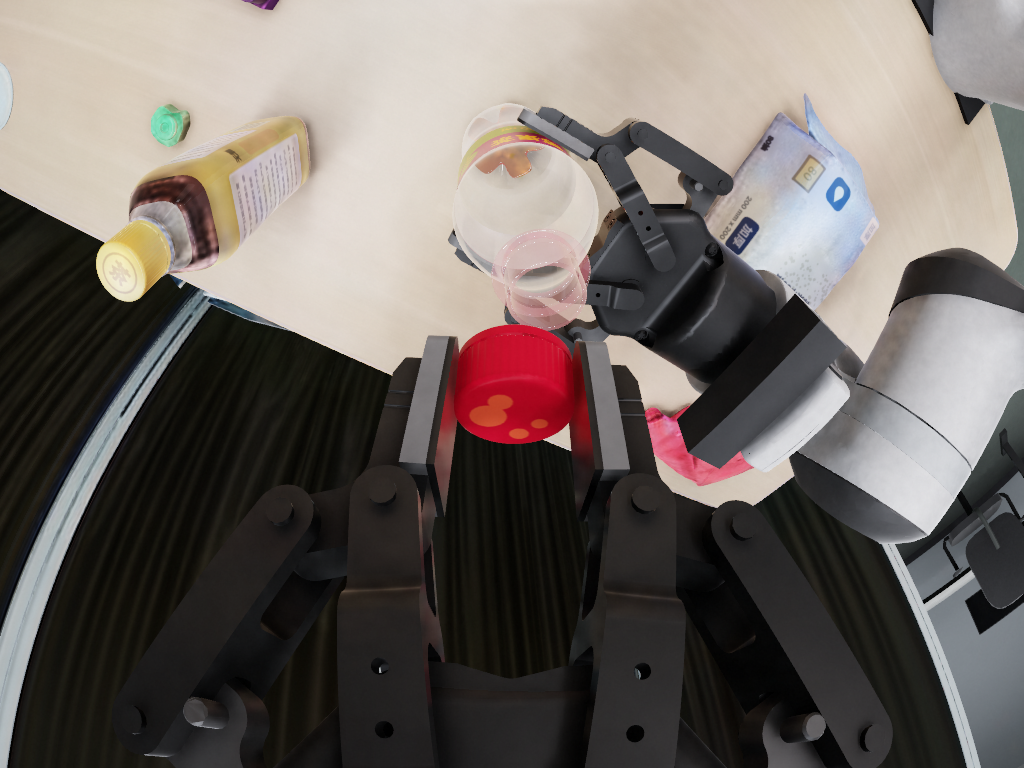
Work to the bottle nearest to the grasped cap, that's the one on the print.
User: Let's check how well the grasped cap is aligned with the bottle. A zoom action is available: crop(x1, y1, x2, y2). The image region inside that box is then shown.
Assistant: crop(360, 190, 630, 460)
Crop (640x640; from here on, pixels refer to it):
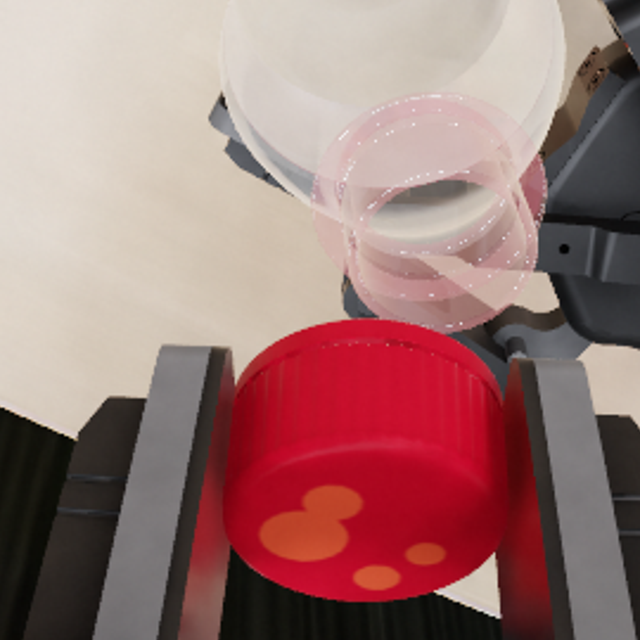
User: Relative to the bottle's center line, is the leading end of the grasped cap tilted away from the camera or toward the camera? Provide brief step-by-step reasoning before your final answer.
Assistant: Leading end at (367, 414)
10 mm back along its center line: (366, 488)
If it were straight, that would be at (375, 476)
The difference has a component of 11.7 px away from the camera
At about 7.22 px/mm, that's 11.7 / 7.22 = 1.6 mm
Its back end leans asin(1.6 / 10) = 9° that way, so its leading end points toward the camera
Answer: Toward
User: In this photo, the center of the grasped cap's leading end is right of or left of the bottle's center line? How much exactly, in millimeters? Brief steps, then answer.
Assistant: Leading end at (367, 414), bottle at (443, 256)
Gap along the axis ≈ 27.6 mm
Pushed straight on, it lands at (348, 278)
Its miss has a component of 98.3 px left
Scale that way ≈ 7.82 px/mm
Offset = 98.3 / 7.82 = 12.6 mm
Answer: 12.6 mm left
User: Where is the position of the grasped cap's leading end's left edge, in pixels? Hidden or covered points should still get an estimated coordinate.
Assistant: (235, 428)
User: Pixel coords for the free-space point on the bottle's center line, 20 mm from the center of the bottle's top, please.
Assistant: (469, 347)
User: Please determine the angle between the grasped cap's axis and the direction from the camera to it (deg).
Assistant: 50
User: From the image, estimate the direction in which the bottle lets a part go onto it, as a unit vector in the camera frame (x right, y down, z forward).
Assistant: [-0.08, -0.66, 0.75]
